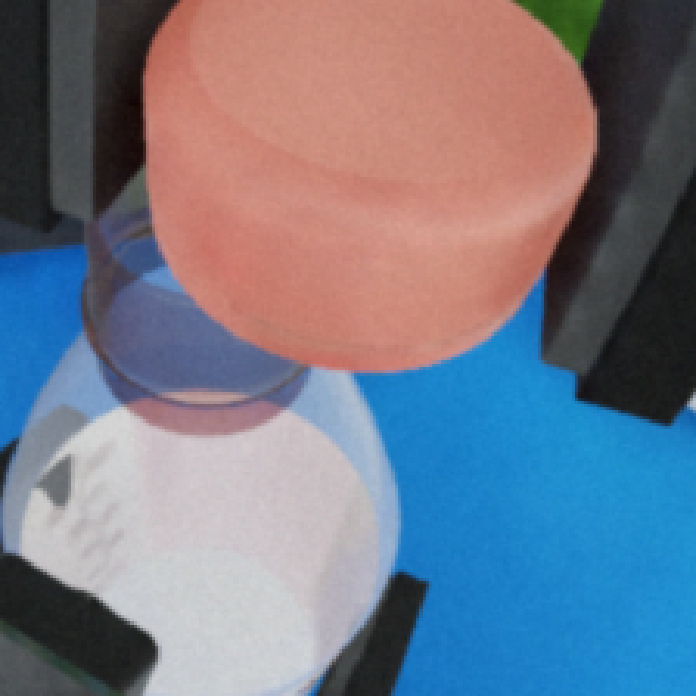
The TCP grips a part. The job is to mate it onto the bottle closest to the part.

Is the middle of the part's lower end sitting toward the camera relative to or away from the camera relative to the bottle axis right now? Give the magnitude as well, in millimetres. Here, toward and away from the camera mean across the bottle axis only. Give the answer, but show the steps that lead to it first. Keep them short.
Bottom at [349, 210], bottle at [210, 209]
Gap along the axis ≈ 15.2 mm
Pushed straight on, it lands at [323, 331]
Its miss has a component of 107.9 px toward the camera
Scale that way ≈ 7.96 px/mm
Offset = 107.9 / 7.96 = 13.6 mm
Answer: Toward, 13.6 mm
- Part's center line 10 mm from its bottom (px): [370, 107]
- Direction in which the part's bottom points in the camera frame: [-0.06, 0.68, 0.73]
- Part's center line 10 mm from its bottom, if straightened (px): [370, 104]
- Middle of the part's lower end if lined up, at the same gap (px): [215, 87]
